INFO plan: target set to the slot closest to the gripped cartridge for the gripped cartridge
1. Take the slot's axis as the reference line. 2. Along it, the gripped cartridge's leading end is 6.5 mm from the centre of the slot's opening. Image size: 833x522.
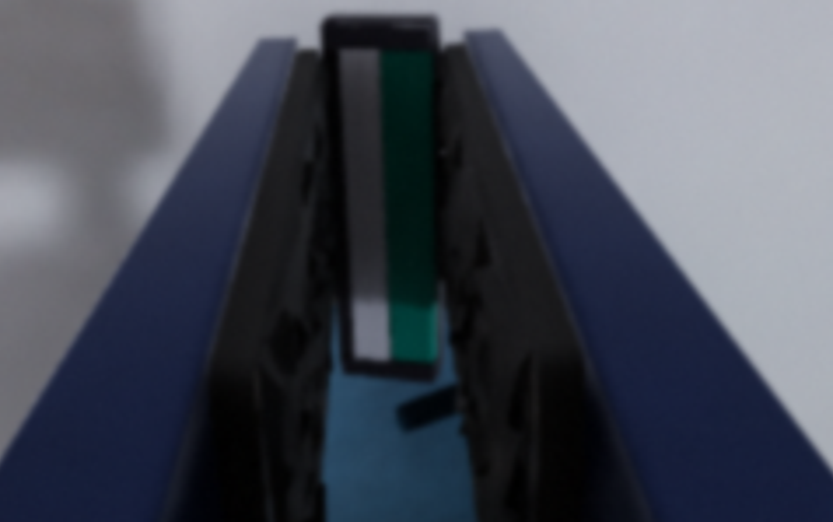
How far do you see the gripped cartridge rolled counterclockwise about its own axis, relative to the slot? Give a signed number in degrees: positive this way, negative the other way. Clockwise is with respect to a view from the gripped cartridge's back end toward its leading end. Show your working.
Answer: Across its leading end, its midline runs from (342, 364) to (441, 374)
Matched to the slot, that would run from (340, 372) to (441, 366)
So it's rolled about 16° clockwise
Answer: -16

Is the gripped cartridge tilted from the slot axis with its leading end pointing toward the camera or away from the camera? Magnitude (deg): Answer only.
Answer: 8° away
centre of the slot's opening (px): (448, 401)
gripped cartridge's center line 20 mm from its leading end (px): (385, 199)
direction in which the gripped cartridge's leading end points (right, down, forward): [0.04, 0.93, 0.37]
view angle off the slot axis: 59°
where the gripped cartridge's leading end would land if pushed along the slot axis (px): (413, 418)
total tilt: 21°
